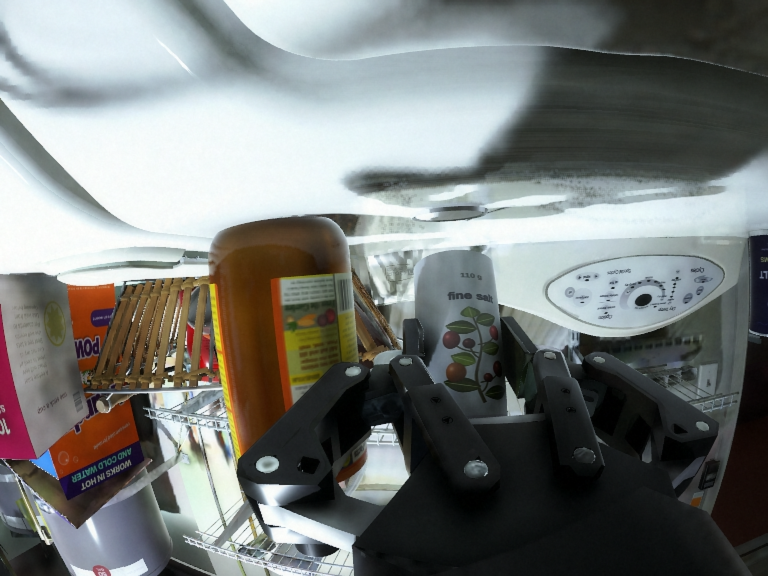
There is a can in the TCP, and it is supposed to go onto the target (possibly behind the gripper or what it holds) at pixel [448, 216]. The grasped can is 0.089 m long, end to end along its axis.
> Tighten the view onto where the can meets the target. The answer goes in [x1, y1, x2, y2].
[320, 150, 620, 450]
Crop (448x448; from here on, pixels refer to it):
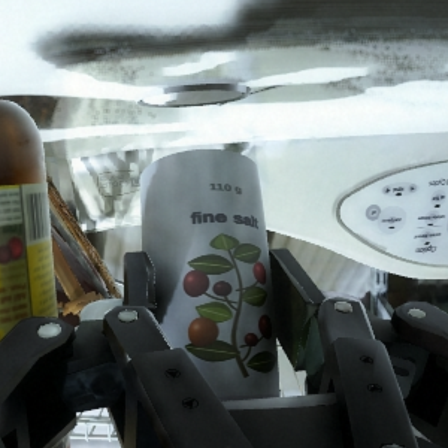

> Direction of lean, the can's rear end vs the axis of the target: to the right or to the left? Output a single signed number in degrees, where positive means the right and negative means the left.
1
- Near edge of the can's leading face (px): [196, 149]

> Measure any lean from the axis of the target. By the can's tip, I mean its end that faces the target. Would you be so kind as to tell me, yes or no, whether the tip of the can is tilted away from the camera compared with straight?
Yes
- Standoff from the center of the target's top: 27 mm
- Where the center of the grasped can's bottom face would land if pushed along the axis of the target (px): [193, 98]
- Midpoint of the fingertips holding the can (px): [205, 276]
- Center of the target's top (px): [192, 98]
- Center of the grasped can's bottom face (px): [199, 178]
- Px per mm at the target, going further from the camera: 0.4
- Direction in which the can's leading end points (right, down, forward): [0.00, -0.92, 0.40]

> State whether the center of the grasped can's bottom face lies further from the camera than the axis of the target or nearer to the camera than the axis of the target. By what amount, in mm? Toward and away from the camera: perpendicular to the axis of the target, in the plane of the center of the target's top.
Unclear from this view: probably between 9 mm nearer and 7 mm further. A closer look or another angle would help.
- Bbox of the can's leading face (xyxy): [139, 148, 258, 202]
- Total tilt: 26 deg
